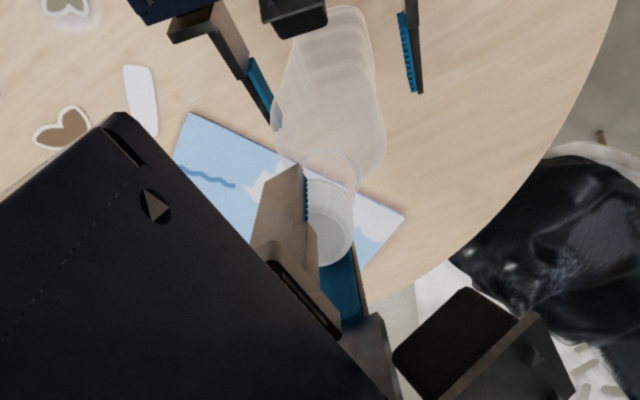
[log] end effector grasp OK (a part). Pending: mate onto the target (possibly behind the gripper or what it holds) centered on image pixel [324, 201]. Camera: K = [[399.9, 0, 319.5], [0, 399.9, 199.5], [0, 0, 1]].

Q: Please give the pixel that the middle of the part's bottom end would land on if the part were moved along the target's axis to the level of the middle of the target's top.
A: (315, 201)
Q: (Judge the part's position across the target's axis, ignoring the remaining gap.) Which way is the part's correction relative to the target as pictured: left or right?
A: Right
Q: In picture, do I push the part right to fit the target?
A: Yes
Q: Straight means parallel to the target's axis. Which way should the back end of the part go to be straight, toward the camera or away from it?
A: Away from the camera, by 5°.
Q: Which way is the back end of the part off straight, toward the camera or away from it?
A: Toward the camera, by 5°.
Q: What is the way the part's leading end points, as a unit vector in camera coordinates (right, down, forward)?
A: [0.05, -0.55, 0.83]
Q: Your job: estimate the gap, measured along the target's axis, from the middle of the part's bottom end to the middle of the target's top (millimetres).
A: 4 mm
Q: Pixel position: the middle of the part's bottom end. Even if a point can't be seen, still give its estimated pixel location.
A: (315, 207)
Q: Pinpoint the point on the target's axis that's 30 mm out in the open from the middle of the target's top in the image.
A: (321, 250)
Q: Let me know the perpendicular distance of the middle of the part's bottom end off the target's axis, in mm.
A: 4 mm
